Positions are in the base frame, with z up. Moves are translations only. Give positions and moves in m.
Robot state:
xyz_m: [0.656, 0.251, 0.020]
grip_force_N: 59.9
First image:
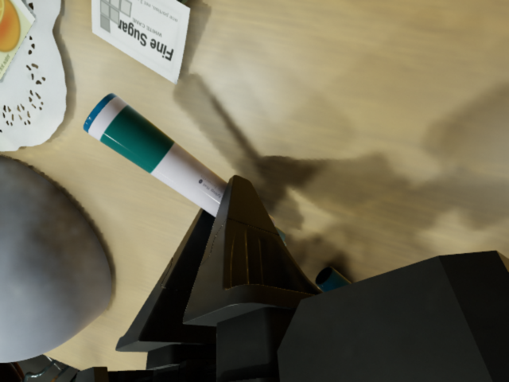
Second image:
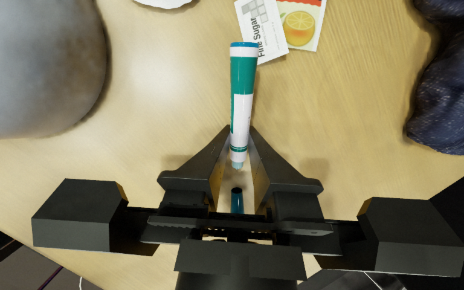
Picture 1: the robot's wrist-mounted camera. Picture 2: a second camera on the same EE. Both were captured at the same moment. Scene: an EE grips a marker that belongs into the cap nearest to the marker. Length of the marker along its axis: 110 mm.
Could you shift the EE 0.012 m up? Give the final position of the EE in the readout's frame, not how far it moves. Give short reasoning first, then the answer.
Now at [0.656, 0.251, 0.020]
Move by [0.000, 0.000, 0.012]
x: 0.656 + 0.000 = 0.656
y: 0.251 + 0.000 = 0.251
z: 0.020 + 0.012 = 0.032
So: [0.656, 0.251, 0.032]
